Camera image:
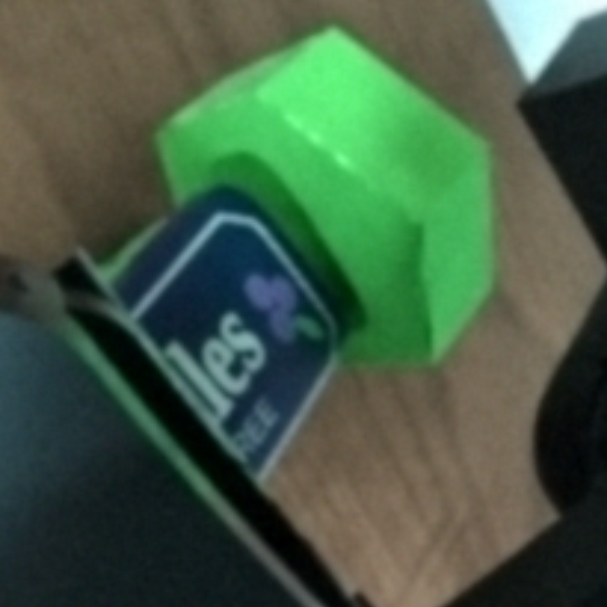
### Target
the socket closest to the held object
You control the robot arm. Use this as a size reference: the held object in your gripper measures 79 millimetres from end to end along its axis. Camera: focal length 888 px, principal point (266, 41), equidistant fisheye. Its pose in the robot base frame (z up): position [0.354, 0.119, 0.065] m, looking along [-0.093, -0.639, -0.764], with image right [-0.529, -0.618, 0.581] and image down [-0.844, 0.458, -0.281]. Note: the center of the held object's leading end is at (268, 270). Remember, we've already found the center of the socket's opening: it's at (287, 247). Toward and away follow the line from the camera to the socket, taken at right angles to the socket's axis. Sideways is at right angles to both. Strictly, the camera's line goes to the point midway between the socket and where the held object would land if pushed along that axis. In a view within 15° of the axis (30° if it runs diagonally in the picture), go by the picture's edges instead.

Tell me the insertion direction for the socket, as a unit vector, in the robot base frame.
[0.00, -1.00, 0.00]

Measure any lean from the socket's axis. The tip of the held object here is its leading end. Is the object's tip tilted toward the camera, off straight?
No.

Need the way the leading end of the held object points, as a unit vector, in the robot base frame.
[0.07, -0.98, -0.17]

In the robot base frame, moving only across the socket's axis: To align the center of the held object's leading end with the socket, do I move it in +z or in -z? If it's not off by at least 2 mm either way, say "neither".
+z

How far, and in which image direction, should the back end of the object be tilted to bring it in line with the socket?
7° to the left

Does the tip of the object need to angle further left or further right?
Further right

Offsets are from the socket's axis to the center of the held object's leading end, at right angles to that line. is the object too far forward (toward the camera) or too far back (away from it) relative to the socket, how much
too far back, 5.1 mm
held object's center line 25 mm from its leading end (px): (200, 362)
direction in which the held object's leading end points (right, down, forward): [0.47, -0.46, 0.75]
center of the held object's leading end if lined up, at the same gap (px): (276, 258)
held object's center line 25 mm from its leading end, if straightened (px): (179, 355)
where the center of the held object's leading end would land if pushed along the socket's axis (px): (279, 260)
